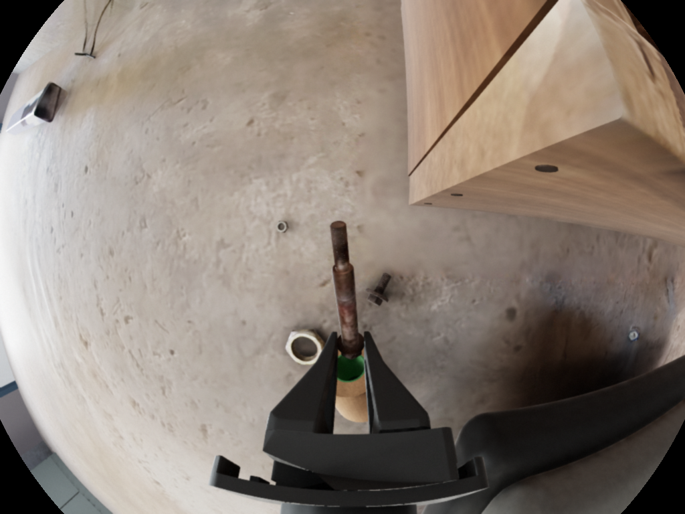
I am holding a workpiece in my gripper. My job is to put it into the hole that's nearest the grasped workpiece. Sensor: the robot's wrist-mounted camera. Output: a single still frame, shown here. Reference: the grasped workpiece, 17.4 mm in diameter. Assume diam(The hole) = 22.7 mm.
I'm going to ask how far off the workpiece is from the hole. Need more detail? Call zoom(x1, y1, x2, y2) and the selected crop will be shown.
zoom(290, 260, 420, 390)
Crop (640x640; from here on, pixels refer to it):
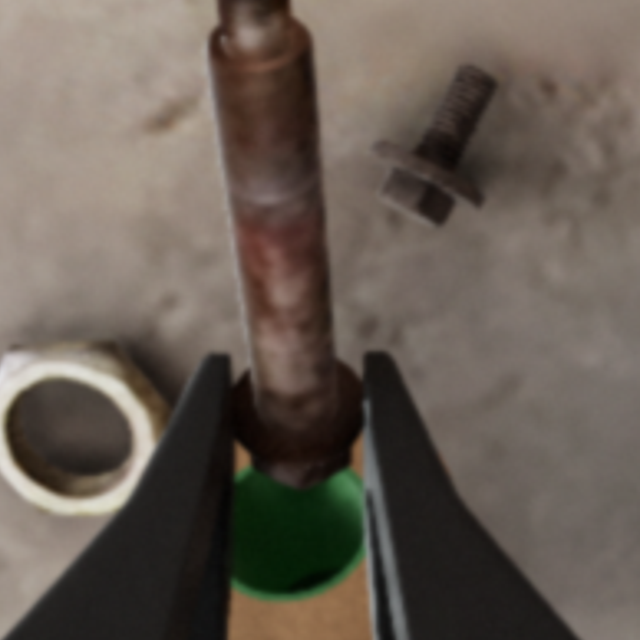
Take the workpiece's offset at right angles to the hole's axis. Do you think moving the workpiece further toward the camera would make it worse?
Yes
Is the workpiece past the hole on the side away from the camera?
No
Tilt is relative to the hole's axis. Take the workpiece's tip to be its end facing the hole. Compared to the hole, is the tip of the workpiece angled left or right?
Left.
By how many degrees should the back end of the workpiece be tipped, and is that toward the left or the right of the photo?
7°, toward the left.
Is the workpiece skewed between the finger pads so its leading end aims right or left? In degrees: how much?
2° right
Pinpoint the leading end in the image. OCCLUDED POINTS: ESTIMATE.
[302, 446]
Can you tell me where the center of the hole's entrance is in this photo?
[288, 524]
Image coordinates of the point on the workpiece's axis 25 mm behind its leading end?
[289, 331]
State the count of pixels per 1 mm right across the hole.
7.0
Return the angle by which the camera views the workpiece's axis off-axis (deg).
33
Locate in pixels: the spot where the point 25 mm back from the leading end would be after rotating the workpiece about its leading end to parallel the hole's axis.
[261, 334]
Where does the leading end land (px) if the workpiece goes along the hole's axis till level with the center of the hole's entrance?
[329, 520]
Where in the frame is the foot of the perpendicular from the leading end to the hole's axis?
[258, 451]
